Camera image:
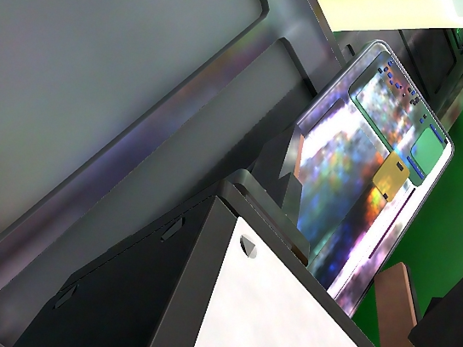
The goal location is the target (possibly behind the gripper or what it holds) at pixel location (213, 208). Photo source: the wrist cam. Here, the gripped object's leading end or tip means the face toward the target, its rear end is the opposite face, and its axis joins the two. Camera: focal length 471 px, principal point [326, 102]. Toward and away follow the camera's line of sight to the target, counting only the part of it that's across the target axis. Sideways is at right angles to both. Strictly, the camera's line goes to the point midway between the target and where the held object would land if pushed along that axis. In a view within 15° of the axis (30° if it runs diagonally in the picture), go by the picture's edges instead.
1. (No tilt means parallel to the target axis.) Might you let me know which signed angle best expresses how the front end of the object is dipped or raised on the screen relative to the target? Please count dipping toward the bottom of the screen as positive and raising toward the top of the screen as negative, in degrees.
+5.6°
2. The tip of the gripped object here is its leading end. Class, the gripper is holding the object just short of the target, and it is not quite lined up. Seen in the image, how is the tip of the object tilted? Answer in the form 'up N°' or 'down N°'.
down 5.6°
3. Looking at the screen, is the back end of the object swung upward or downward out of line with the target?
upward
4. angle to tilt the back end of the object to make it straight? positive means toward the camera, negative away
-13.4°
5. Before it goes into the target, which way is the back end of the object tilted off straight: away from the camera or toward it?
The back end is tilted 13.4° toward the camera.
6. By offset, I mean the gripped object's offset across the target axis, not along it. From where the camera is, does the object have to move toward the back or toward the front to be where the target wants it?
front
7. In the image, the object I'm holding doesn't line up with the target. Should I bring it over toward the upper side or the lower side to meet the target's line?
lower
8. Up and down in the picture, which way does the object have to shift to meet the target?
Down
